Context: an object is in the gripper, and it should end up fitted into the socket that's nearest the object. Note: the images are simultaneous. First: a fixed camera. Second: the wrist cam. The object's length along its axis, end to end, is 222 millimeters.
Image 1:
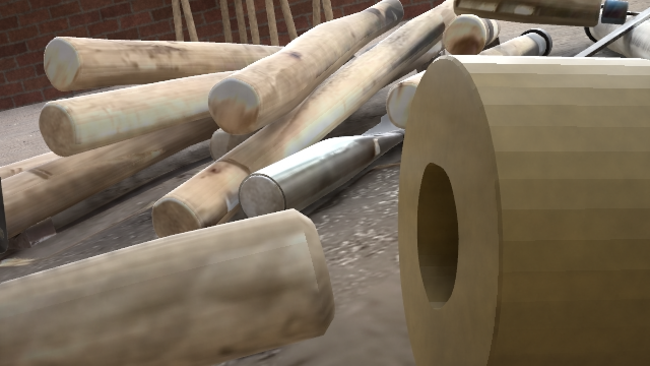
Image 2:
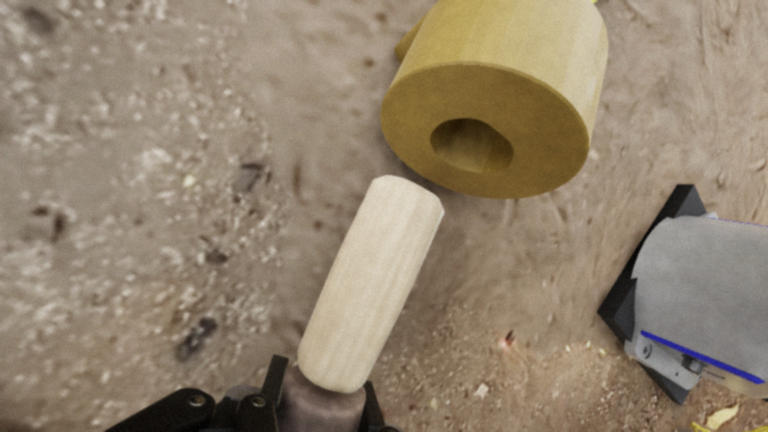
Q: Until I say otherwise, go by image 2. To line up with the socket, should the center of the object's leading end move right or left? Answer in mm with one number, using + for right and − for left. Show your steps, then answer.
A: Leading end at [409, 187], socket at [469, 148]
Gap along the axis ≈ 28.4 mm
Pushed straight in, it lands at [429, 140]
Its miss has a component of 41.0 px left
Scale that way ≈ 2.03 px/mm
Offset = 41.0 / 2.03 = 20.2 mm
Answer: 20.2
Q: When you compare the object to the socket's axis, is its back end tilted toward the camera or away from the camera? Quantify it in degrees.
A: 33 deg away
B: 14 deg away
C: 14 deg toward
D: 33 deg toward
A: B
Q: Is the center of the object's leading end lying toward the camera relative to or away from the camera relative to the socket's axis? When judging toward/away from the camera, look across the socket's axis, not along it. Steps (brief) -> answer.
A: Image 2: leading end at [409, 187], socket at [469, 148]
Image 1: leading end at [323, 265], socket at [435, 234]
Let g be the gap along the axis, d the offset away from image 2's camera, and s the offset to the right in image 2
s ≈ -20.2 mm
In image 2 it looks 24.6 mm out along the axis: 0.81 g + 0.58 d + 0.05 s = 24.6
In image 1 it looks 8.9 mm across the axis (down is positive): 0.97 d - 0.23 s = 8.9
Solving: g = 28.5 mm, d = 4.4 mm
Answer: Away
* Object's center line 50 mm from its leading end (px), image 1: [152, 311]
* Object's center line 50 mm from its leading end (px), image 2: [370, 285]
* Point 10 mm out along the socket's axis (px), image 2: [463, 165]
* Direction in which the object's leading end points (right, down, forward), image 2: [0.37, -0.93, 0.07]
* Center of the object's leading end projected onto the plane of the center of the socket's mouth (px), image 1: [418, 264]
